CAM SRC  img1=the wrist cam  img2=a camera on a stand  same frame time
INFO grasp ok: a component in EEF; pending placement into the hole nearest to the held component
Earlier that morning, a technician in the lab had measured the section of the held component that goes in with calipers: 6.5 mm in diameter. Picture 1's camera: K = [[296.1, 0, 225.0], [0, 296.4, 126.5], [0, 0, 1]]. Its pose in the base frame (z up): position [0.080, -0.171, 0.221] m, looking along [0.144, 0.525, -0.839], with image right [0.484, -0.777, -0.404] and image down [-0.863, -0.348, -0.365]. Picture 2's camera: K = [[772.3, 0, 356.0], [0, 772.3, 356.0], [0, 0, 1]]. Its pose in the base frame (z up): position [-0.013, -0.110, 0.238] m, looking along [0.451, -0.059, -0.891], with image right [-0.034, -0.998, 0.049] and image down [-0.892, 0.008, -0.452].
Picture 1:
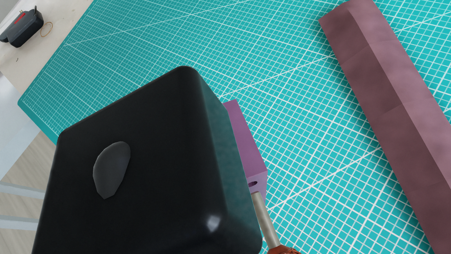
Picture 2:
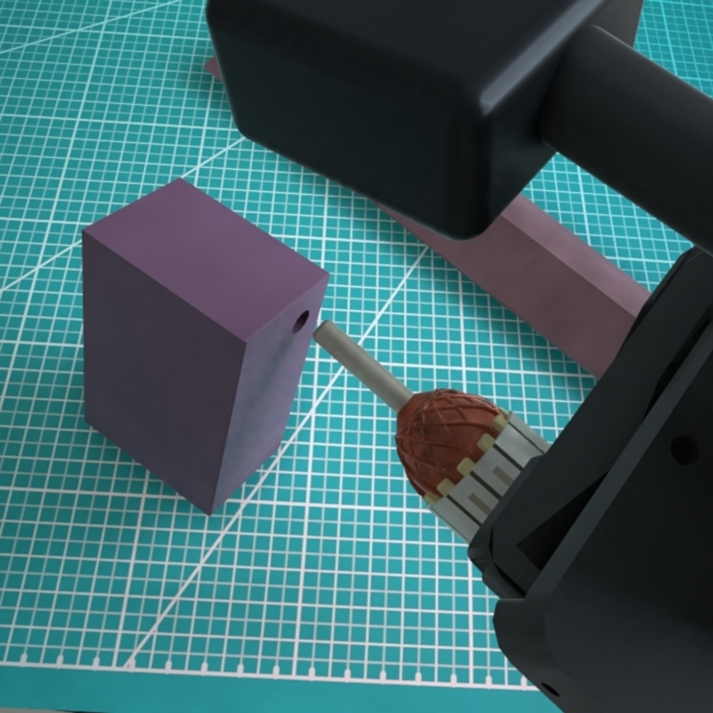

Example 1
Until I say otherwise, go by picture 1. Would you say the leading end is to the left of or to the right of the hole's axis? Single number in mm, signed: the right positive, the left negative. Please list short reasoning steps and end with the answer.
Leading end at [253, 192], hole at [251, 184]
Gap along the axis ≈ 5.6 mm
Pushed straight in, it lands at [249, 183]
Its miss has a component of 1.2 px to the left
Scale that way ≈ 1.83 px/mm
Offset = 1.2 / 1.83 = 0.7 mm
=> -0.7
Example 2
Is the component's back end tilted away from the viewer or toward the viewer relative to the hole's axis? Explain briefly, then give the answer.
If it were straight, the component would be seen about 73° from end-on
It's seen about 86° from end-on
Its back end leans 86 - 73 = 13° away from the viewer, so its leading end points toward the viewer
=> away
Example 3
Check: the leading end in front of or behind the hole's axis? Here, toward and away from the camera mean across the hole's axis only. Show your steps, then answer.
Picture 1: leading end at [253, 192], hole at [251, 184]
Picture 2: leading end at [319, 327], hole at [300, 322]
Let g be the gap along the axis, d the offset away from picture 1's camera, and s the offset to the right in picture 1
s ≈ -0.6 mm
In picture 1 it looks 4.4 mm out along the axis: 0.95 g + 0.31 d = 4.4
In picture 2 it looks -1.4 mm across the axis (down is positive): 0.6 d - 0.8 s = -1.4
Solving: g = 5.7 mm, d = -3.1 mm
=> in front
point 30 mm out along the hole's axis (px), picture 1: [273, 238]
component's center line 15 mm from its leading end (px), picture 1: [264, 220]
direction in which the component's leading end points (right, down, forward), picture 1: [-0.35, -0.89, 0.30]
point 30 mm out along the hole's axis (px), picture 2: [398, 387]
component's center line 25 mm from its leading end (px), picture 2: [394, 394]
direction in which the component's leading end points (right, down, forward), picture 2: [-0.75, -0.66, 0.05]
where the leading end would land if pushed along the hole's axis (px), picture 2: [300, 315]
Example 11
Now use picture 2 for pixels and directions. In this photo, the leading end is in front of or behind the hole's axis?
in front
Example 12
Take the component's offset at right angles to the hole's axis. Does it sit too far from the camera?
No.
